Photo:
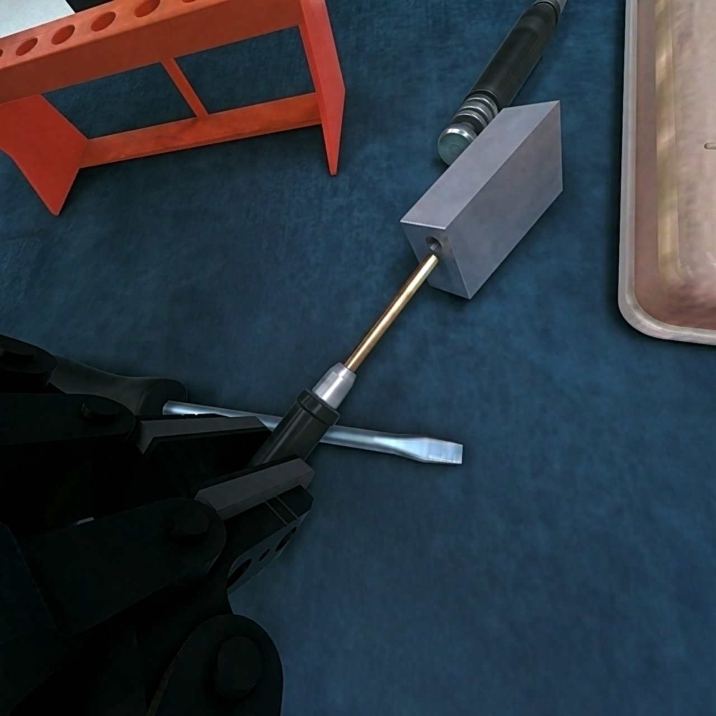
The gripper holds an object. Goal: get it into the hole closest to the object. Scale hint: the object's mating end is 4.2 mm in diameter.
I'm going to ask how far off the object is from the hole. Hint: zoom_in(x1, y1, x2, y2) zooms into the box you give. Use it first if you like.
zoom_in(360, 200, 470, 310)
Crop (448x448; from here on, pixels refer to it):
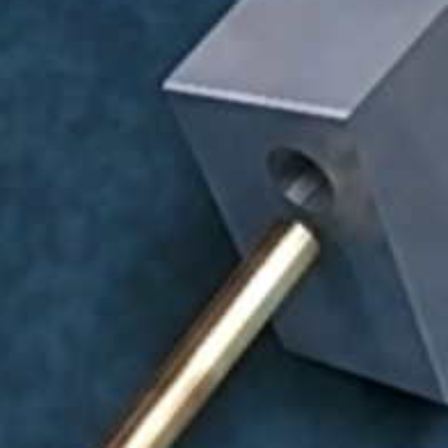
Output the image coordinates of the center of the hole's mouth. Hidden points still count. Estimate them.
(300, 180)
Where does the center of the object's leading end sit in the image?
(303, 228)
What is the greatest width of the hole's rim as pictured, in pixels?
84
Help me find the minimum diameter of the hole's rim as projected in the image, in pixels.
44
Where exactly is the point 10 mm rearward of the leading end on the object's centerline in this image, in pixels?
(225, 329)
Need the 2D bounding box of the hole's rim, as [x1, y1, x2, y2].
[267, 146, 335, 213]
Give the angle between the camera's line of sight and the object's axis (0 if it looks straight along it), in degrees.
63
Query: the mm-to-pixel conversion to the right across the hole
13.5
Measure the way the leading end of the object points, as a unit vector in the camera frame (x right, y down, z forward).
[0.61, -0.79, 0.09]
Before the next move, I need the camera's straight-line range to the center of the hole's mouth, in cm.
10.7 cm
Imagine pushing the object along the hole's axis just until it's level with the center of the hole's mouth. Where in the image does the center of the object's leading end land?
(314, 215)
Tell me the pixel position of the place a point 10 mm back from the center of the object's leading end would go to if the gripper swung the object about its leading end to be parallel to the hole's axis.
(219, 322)
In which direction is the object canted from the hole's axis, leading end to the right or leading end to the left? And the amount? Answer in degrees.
4° left
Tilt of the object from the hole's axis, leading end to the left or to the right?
left
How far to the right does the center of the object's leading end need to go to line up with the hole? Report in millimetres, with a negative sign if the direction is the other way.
-3
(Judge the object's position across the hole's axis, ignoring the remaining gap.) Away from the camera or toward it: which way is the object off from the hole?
away
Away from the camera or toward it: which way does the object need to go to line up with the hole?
toward
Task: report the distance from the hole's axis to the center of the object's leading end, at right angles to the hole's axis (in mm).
3
